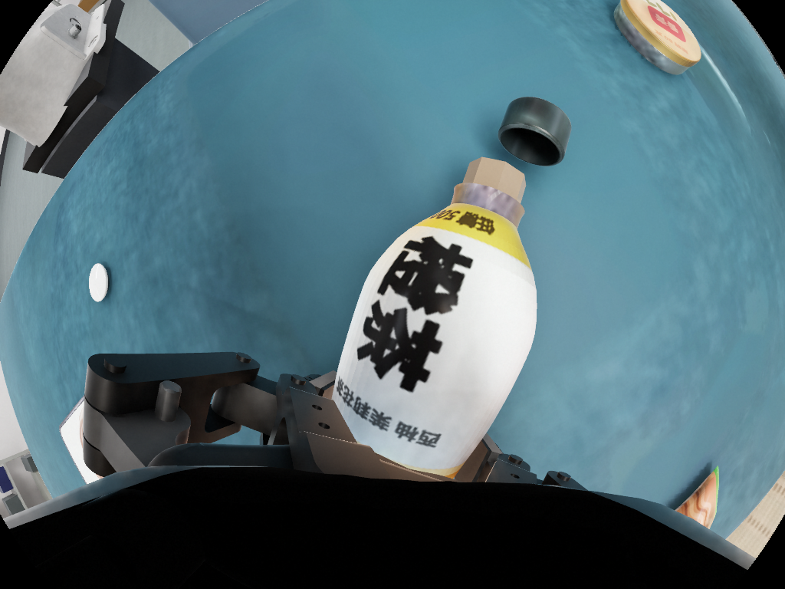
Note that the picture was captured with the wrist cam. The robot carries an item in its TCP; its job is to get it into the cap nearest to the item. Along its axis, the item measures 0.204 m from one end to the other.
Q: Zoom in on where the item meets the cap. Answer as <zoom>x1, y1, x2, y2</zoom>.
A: <zoom>320, 50, 700, 430</zoom>
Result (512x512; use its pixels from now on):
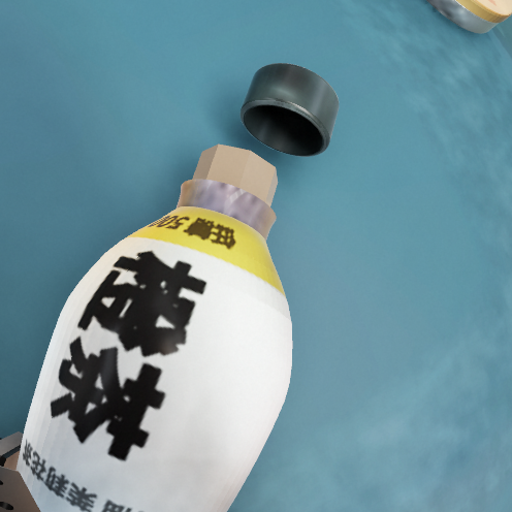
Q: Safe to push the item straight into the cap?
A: No. Tilt the item's tail end 3 degrees left, pivoting on its leading end. Shift the item 9 mm right. Then push it straight in.
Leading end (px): (240, 166)
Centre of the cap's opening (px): (283, 131)
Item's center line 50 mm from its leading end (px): (185, 322)
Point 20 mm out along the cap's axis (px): (264, 184)
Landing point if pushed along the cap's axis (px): (257, 121)
